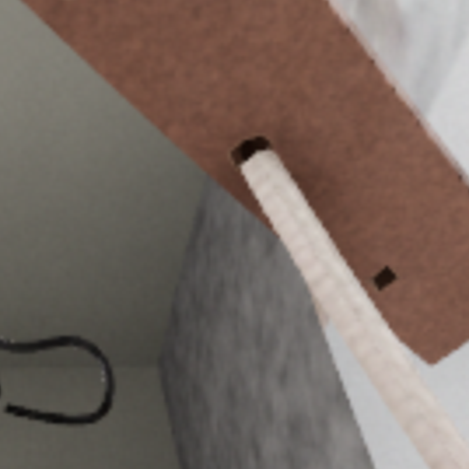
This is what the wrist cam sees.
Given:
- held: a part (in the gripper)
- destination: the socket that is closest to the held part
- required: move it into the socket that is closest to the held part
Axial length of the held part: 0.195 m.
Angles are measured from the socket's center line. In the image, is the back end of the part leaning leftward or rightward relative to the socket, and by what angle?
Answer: Rightward, 7°
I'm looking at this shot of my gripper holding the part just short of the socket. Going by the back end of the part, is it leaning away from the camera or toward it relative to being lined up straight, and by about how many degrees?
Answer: Away from the camera, 5°
